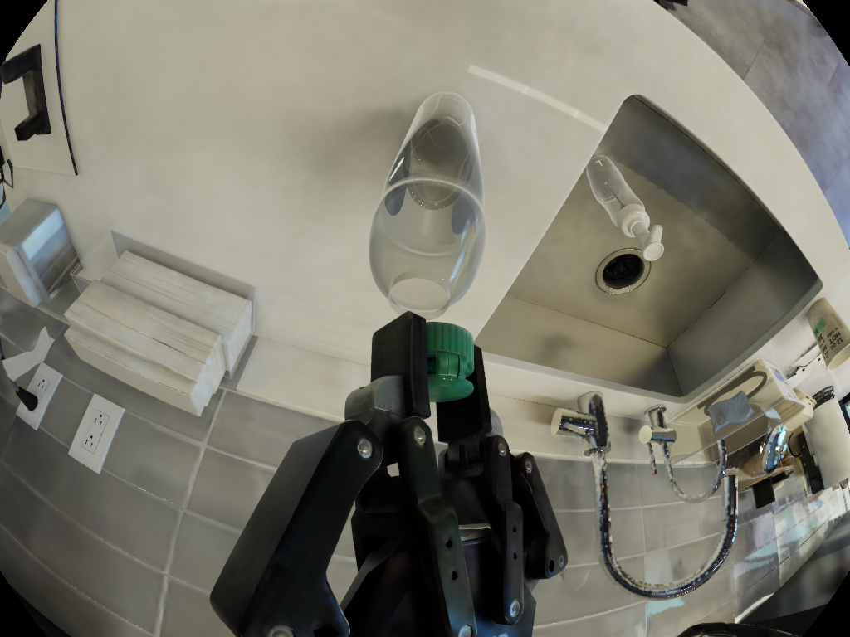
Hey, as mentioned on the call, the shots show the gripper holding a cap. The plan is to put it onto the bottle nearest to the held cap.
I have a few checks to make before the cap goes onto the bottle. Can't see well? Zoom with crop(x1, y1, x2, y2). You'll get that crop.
crop(310, 180, 550, 420)
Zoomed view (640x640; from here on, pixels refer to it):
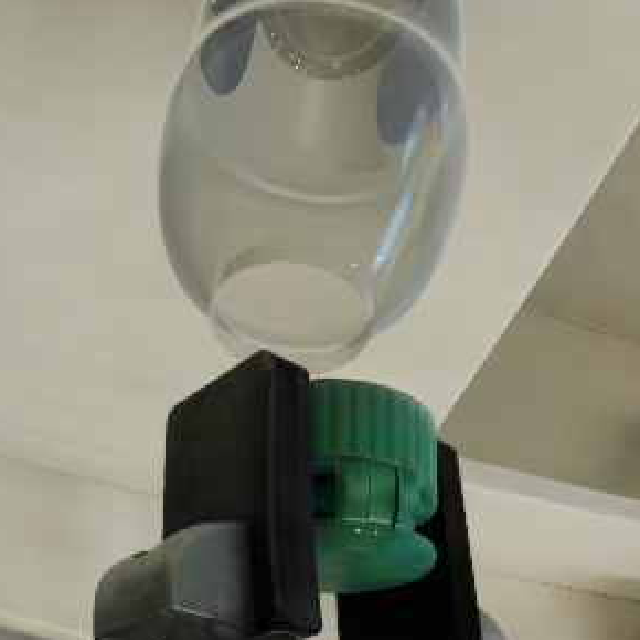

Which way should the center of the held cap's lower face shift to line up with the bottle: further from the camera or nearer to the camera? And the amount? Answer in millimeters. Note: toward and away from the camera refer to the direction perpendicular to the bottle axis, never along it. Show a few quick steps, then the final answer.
Leading end at [332, 428], bottle at [292, 302]
Gap along the axis ≈ 14.1 mm
Pushed straight on, it lands at [338, 355]
Its miss has a component of 48.3 px further from the camera
Scale that way ≈ 4.63 px/mm
Offset = 48.3 / 4.63 = 10.4 mm
So: Nearer, 10.4 mm

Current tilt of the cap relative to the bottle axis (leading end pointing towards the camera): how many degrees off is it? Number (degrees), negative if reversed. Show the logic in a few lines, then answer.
Leading end at [332, 428]
20 mm back along its center line: [330, 561]
If it were straight, that would be at [321, 549]
The difference has a component of 14.3 px further from the camera
At about 3.72 px/mm, that's 14.3 / 3.72 = 3.8 mm
Its tail end leans asin(3.8 / 20) = 11° that way, so its leading end points nearer to the camera
So: 11

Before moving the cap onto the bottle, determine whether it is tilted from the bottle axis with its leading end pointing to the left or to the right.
Left

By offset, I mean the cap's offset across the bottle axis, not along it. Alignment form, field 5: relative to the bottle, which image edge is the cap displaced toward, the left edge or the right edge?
Right edge

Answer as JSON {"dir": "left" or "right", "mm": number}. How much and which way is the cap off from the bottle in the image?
{"dir": "right", "mm": 7.7}
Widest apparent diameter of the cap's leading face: 206 px
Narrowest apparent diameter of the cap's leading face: 92 px
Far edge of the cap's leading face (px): [323, 469]
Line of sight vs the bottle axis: 45°
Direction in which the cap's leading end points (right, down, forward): [0.02, -0.87, 0.50]
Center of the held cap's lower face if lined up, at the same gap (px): [282, 375]
